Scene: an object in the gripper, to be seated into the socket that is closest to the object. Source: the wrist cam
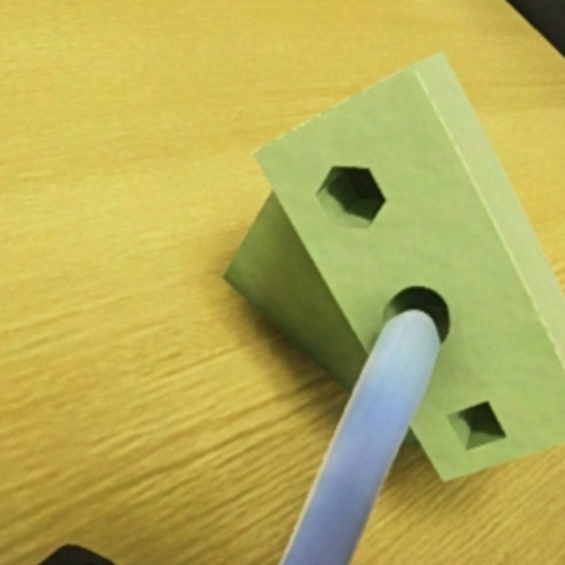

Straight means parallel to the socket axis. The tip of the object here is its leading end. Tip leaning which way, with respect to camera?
Toward the camera.

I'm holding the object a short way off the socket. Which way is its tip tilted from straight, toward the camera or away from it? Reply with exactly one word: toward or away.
toward

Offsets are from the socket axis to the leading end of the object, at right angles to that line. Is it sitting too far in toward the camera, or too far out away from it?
Too far out away from it

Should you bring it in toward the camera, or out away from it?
In toward the camera

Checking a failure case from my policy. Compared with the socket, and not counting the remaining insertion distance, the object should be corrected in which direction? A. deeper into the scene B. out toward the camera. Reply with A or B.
B
